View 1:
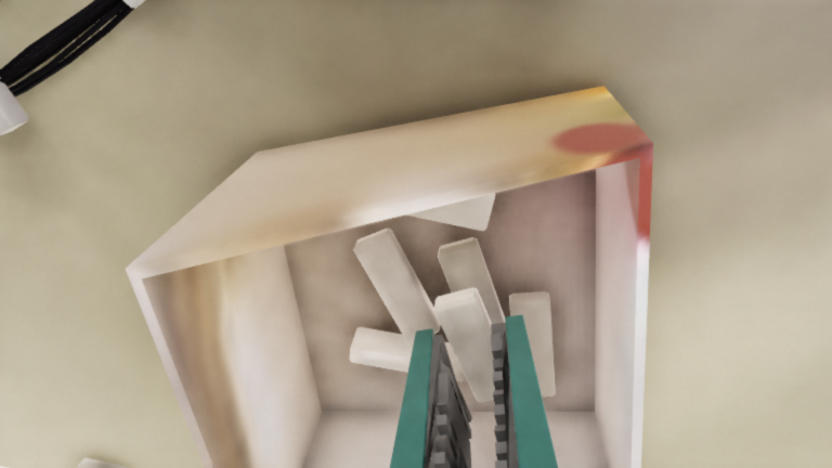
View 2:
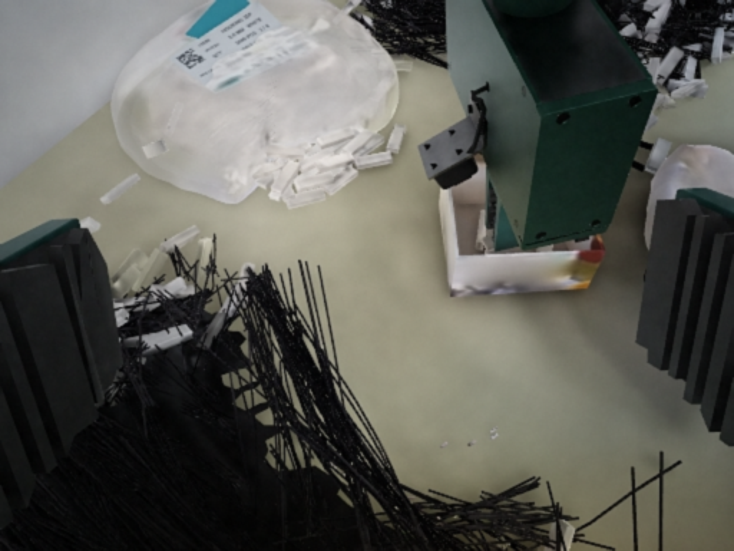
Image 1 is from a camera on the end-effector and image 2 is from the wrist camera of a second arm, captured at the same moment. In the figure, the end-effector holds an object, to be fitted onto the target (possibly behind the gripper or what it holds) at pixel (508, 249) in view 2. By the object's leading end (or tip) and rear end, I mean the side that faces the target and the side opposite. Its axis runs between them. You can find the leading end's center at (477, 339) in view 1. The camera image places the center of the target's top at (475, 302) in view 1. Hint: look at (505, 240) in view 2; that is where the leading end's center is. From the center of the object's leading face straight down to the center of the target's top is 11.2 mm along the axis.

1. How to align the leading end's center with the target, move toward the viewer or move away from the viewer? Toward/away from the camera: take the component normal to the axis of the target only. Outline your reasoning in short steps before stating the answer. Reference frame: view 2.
View 2: leading end at (505, 240), target at (508, 249)
View 1: leading end at (477, 339), target at (475, 302)
Let g be the gap along the axis, d the offset away from view 2's camera, and s the offset to the right in view 2
s ≈ -3.3 mm
In view 2 it looks 5.7 mm out along the axis: 0.63 g + 0.78 d = 5.7
In view 1 it looks 0.7 mm across the axis (right is positive): -0.96 d + 0.27 s = 0.7
Solving: g = 11.1 mm, d = -1.7 mm
Final answer: Away

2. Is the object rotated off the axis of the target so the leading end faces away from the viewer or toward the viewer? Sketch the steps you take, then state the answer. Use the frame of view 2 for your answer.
If it were straight, the object would be seen about 40° from end-on
It's seen about 37° from end-on
Its rear end leans 40 - 37 = 3° toward the viewer, so its leading end points away from the viewer
Final answer: Away

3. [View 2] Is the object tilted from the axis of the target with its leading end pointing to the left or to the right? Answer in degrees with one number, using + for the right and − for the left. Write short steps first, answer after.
Leading end at (505, 240)
10 mm back along its center line: (506, 231)
If it were straight, that would be at (507, 231)
The difference has a component of 1.1 px to the left
At about 1.45 px/mm, that's 1.1 / 1.45 = 0.8 mm
Its rear end leans asin(0.8 / 10) = 5° that way, so its leading end points to the right
Final answer: 5

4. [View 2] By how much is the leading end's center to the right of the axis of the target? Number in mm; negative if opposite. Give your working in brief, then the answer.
Leading end at (505, 240), target at (508, 249)
Gap along the axis ≈ 11.2 mm
Pushed straight on, it lands at (503, 249)
Its miss has a component of 4.7 px to the left
Scale that way ≈ 1.39 px/mm
Offset = 4.7 / 1.39 = 3.4 mm
Final answer: -3.4
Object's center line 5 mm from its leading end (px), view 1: (477, 353)
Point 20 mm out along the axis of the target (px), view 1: (473, 349)
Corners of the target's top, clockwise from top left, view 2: (484, 248), (525, 238), (531, 249), (490, 259)
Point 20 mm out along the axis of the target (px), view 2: (512, 231)
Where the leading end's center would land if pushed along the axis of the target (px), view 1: (477, 314)
